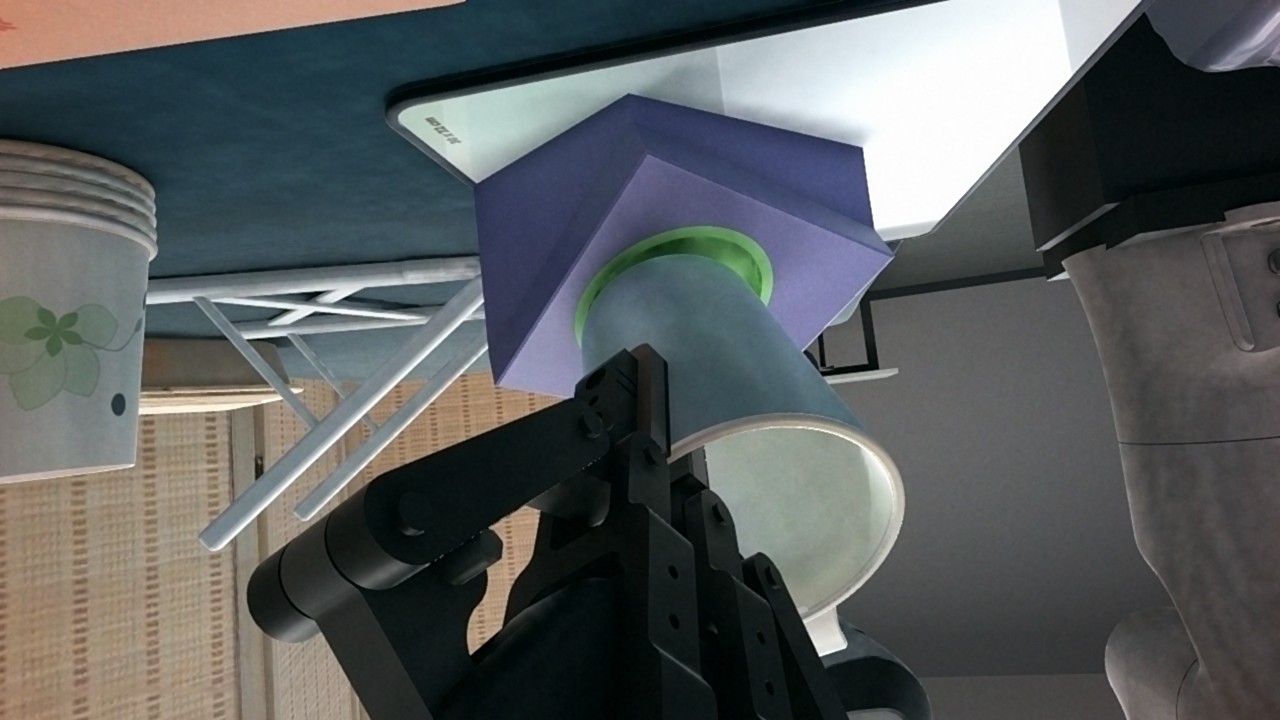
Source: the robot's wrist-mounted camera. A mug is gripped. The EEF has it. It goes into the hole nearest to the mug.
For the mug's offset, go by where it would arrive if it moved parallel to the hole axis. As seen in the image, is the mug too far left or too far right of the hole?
Too far left
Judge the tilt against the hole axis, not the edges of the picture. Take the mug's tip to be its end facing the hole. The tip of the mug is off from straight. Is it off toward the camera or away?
away
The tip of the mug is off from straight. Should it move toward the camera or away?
toward
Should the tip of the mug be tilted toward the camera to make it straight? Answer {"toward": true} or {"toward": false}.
{"toward": true}
